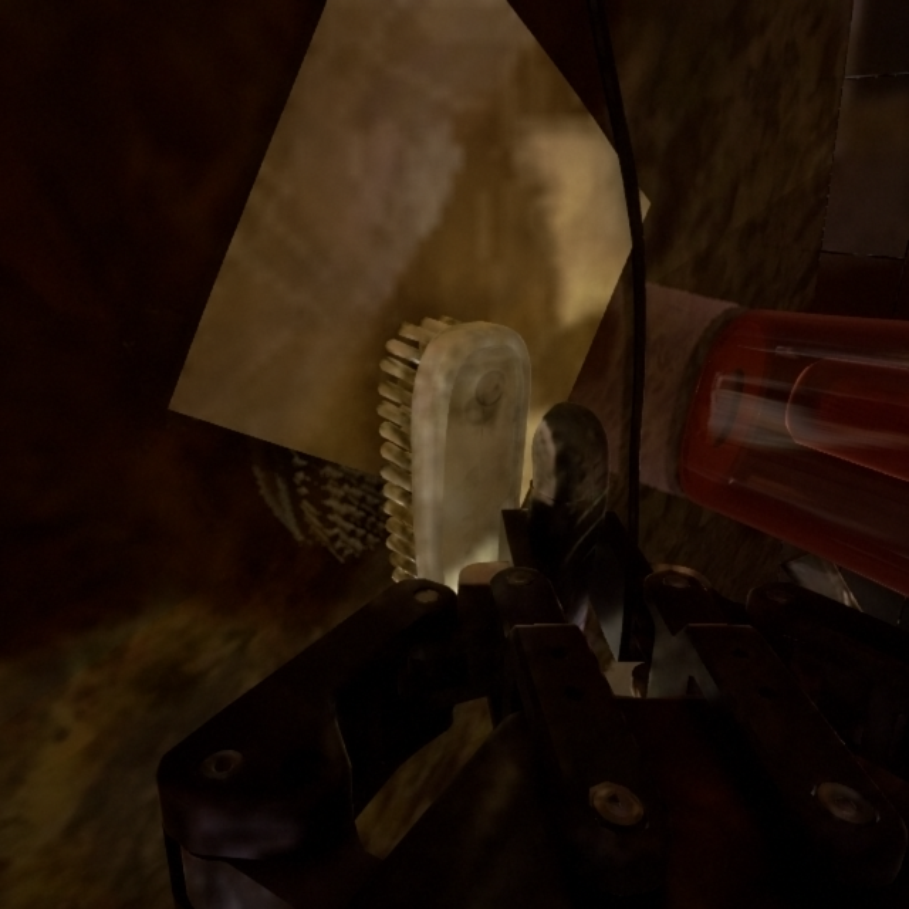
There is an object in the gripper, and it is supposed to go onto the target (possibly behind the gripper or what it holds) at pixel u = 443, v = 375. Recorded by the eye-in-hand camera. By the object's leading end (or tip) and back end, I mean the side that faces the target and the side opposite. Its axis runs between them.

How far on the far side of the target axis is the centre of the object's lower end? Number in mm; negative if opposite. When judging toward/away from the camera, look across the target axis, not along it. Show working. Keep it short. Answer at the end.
Leading end at [427, 476], target at [443, 375]
Gap along the axis ≈ 15.3 mm
Pushed straight on, it lands at [398, 460]
Its miss has a component of 7.6 px towards the camera
Scale that way ≈ 2.14 px/mm
Offset = 7.6 / 2.14 = 3.6 mm
So: -3.6
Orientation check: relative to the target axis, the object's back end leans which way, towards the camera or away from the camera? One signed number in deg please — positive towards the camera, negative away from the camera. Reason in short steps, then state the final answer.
Leading end at [427, 476]
50 mm back along its center line: [544, 537]
If it were straight, that would be at [546, 538]
The difference has a component of 2.6 px towards the camera
At about 2.02 px/mm, that's 2.6 / 2.02 = 1.3 mm
Its back end leans asin(1.3 / 50) = 1° that way, so its leading end points away from the camera
So: 1
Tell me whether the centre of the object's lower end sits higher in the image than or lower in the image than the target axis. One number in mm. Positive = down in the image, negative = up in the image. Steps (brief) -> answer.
Leading end at [427, 476], target at [443, 375]
Gap along the axis ≈ 15.3 mm
Pushed straight on, it lands at [398, 460]
Its miss has a component of 96.7 px down in the image
Scale that way ≈ 2.95 px/mm
Offset = 96.7 / 2.95 = 32.8 mm
So: 32.8
